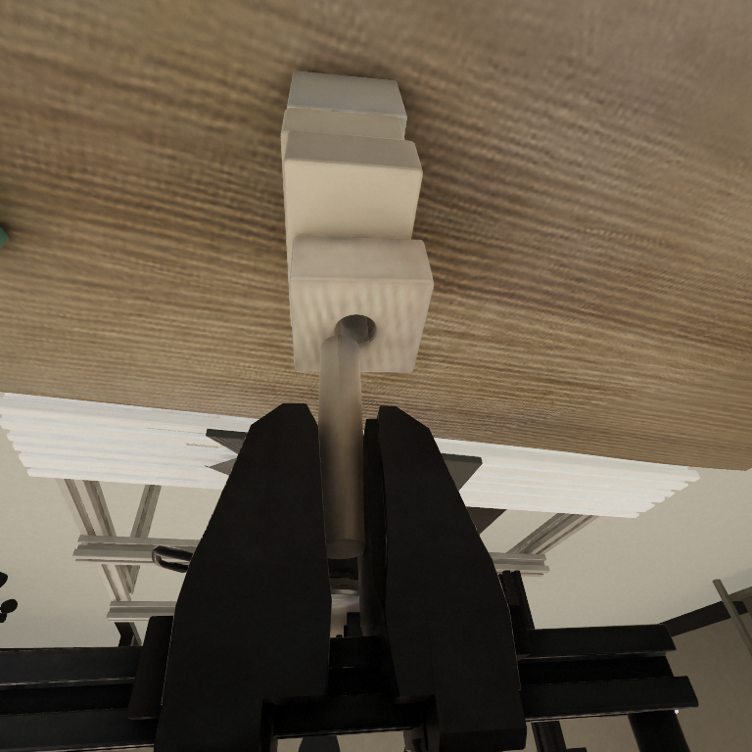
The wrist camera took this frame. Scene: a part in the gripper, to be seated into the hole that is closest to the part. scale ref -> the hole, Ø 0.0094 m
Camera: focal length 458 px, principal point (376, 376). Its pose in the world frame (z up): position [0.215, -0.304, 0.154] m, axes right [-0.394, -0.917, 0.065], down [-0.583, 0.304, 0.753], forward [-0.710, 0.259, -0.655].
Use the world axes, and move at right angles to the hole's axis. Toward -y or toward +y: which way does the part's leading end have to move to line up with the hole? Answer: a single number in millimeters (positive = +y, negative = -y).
-5.5
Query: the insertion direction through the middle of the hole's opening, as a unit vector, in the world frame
[0.00, 0.00, -1.00]
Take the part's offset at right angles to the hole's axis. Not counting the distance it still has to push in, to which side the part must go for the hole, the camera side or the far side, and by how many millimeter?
To the camera side, 4.9 mm.
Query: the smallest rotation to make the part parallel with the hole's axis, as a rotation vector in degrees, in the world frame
[1, 0, 0]
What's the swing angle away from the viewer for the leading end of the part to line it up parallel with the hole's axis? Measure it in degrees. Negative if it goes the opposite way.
1
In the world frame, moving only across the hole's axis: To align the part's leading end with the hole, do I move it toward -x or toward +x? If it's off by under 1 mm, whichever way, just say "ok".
+x
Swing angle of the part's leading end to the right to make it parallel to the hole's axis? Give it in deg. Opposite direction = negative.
0
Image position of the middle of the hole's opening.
(355, 331)
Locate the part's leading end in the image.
(339, 348)
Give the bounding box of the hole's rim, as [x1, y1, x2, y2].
[334, 316, 376, 346]
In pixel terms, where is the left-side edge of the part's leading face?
(320, 348)
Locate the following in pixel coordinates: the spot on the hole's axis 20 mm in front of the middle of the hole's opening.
(359, 400)
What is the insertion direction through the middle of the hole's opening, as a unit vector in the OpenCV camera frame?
[-0.06, -0.75, 0.65]
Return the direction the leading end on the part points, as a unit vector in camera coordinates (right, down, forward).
[-0.06, -0.76, 0.65]
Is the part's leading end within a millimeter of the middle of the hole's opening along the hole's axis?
yes
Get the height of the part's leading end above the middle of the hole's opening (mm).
0.3
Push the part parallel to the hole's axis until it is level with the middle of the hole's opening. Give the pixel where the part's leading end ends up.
(339, 347)
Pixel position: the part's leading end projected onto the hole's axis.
(355, 332)
